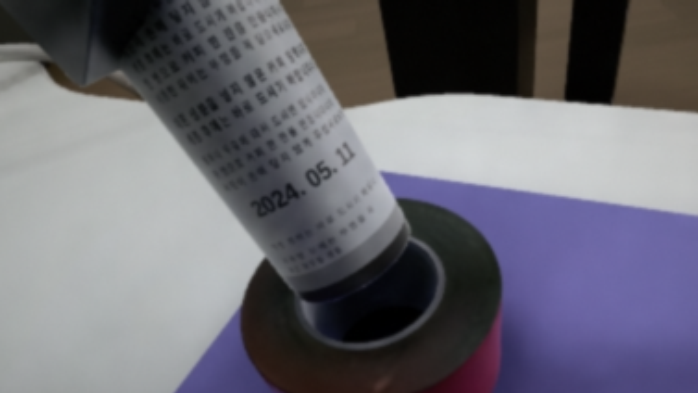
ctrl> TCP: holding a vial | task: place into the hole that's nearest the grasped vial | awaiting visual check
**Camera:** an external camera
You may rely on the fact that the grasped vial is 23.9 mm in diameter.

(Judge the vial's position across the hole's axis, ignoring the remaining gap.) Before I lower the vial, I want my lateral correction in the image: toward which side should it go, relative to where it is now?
The right.
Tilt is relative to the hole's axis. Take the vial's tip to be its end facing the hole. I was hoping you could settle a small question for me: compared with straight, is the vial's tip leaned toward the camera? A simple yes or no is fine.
Yes
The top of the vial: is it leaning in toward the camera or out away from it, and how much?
Out away from the camera, 21.8 degrees
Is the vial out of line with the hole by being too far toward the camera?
Yes
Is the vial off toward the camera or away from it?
toward
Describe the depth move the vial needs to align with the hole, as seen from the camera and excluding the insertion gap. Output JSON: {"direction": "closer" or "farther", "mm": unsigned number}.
{"direction": "farther", "mm": 1.4}
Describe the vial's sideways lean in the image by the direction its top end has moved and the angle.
Left, 14.6°
